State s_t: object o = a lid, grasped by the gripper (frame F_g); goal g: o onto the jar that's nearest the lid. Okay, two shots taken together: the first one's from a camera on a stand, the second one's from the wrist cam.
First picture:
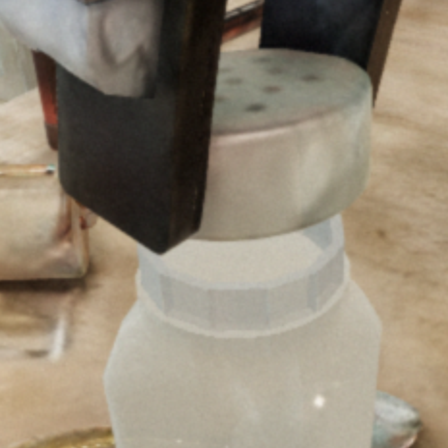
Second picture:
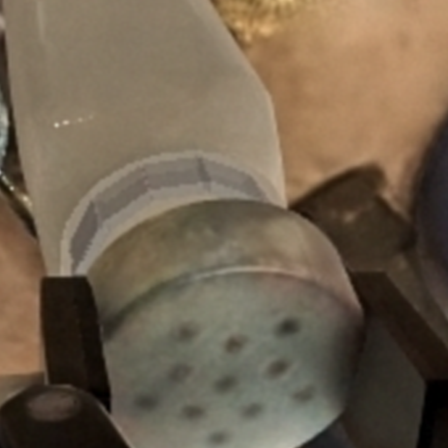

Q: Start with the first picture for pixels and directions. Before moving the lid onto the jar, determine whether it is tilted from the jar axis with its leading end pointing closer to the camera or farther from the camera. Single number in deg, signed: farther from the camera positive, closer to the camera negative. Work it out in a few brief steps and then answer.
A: If it were straight, the lid would be seen about 61° from end-on
It's seen about 65° from end-on
Its tail end leans 65 - 61 = 4° farther from the camera, so its leading end points closer to the camera
Final answer: -4

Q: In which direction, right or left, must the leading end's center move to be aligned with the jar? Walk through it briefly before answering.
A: Leading end at (245, 182), jar at (240, 229)
Gap along the axis ≈ 10.3 mm
Pushed straight on, it lands at (247, 236)
Its miss has a component of 6.0 px right
Scale that way ≈ 5.94 px/mm
Offset = 6.0 / 5.94 = 1.0 mm
Final answer: Left

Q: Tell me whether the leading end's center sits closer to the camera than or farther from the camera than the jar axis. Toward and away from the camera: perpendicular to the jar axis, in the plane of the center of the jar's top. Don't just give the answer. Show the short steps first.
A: The first picture: leading end at (245, 182), jar at (240, 229)
The second picture: leading end at (209, 306), jar at (186, 282)
Let g be the gap along the axis, d the offset away from the first picture's camera, and s the offset to the right in the first picture
s ≈ 1.0 mm
In the first picture it looks 7.4 mm out along the axis: 0.85 g + 0.53 d = 7.4
In the second picture it looks 2.0 mm across the axis (right is positive): -0.94 d - 0.35 s = 2.0
Solving: g = 10.3 mm, d = -2.5 mm
Final answer: Closer

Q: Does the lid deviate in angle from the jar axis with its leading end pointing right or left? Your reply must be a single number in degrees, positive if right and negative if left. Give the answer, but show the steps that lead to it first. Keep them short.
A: Leading end at (245, 182)
10 mm back along its center line: (239, 122)
If it were straight, that would be at (243, 124)
The difference has a component of 3.5 px left
At about 6.56 px/mm, that's 3.5 / 6.56 = 0.5 mm
Its tail end leans asin(0.5 / 10) = 3° that way, so its leading end points right
Final answer: 3
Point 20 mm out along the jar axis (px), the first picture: (236, 119)
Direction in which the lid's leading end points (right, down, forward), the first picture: [0.07, 0.82, 0.56]
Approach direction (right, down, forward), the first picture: [0.02, 0.78, 0.62]
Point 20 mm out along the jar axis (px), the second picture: (212, 359)
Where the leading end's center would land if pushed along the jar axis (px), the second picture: (195, 268)

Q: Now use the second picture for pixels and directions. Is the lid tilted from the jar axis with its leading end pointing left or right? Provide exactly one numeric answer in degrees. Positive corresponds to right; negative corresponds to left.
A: 3
